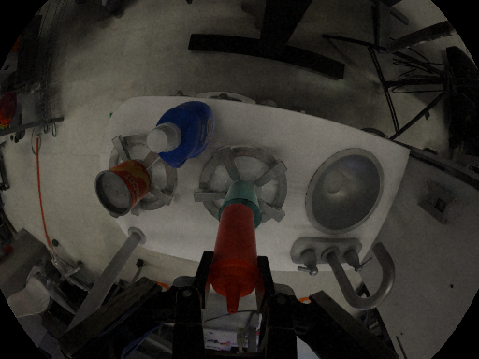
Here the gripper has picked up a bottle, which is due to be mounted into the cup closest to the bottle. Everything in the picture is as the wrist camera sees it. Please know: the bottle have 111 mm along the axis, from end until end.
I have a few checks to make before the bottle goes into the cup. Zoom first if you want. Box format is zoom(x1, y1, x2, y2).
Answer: zoom(150, 160, 340, 350)
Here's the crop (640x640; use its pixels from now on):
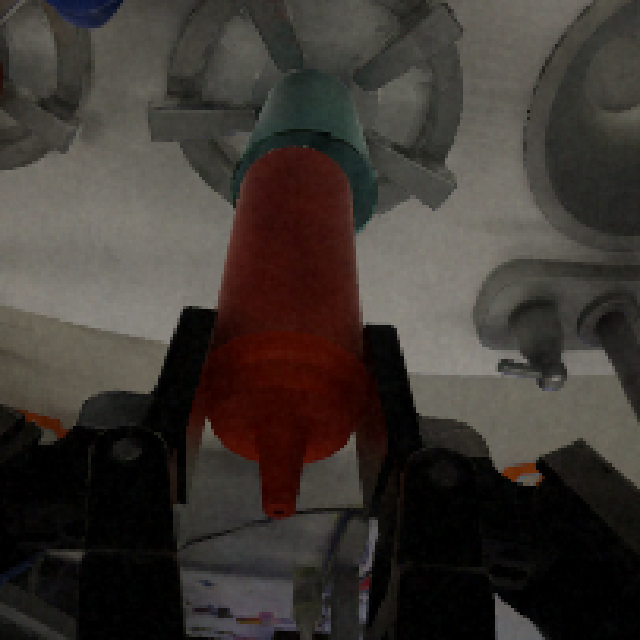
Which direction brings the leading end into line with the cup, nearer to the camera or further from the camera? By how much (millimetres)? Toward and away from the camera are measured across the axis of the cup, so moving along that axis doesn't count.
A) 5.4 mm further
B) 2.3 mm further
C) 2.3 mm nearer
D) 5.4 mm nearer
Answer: A
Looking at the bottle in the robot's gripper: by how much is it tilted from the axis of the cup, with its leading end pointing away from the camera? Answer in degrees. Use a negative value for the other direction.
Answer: 3
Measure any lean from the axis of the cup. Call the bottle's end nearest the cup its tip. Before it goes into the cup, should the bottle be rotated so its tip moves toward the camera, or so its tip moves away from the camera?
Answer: It should be rotated so its tip moves toward the camera.
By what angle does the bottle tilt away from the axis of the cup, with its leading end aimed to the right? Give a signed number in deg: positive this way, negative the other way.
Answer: -1
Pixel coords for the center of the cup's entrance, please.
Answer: [304, 194]
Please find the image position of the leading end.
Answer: [295, 194]
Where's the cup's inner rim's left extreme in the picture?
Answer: [233, 189]
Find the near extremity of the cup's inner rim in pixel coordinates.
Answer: [308, 131]
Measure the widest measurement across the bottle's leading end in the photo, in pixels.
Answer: 111 px
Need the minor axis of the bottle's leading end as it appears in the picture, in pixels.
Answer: 94 px
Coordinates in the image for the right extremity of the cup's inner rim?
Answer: [374, 199]
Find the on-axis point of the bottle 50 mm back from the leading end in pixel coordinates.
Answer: [289, 295]
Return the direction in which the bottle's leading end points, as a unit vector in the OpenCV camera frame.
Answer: [0.02, -0.31, 0.95]
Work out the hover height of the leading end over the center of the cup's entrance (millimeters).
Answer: 8.5 mm
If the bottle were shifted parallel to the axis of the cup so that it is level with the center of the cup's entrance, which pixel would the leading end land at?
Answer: [296, 180]
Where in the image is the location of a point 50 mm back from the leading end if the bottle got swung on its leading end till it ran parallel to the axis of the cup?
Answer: [286, 303]
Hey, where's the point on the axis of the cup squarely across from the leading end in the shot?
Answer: [303, 209]
